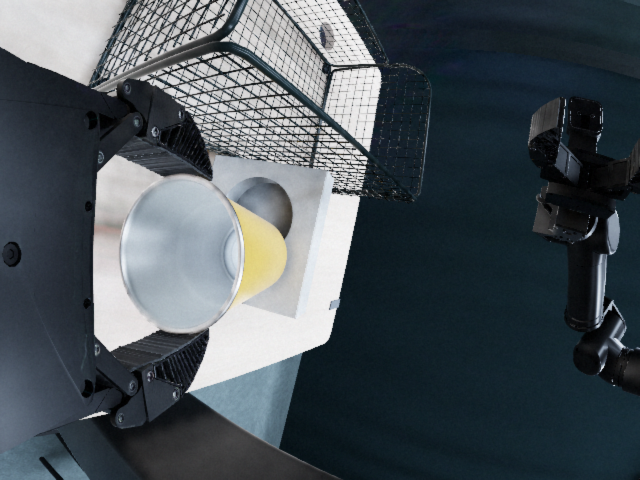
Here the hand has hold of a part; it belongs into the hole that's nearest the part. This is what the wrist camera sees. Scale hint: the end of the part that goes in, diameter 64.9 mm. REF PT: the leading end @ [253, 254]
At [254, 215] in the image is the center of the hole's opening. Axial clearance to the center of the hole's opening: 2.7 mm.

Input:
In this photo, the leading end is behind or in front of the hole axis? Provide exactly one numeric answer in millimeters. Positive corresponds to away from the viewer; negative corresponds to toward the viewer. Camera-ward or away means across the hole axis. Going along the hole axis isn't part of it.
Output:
-6
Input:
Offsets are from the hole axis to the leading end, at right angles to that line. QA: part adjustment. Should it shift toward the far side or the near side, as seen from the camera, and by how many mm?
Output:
Far side, 6 mm
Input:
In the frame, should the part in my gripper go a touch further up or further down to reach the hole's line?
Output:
up
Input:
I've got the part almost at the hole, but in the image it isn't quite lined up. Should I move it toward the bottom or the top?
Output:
top
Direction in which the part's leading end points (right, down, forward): [0.20, 0.05, 0.98]
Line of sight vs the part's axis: 23°
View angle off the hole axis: 24°
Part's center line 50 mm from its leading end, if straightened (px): [225, 254]
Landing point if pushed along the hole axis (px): [254, 254]
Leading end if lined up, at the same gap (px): [253, 215]
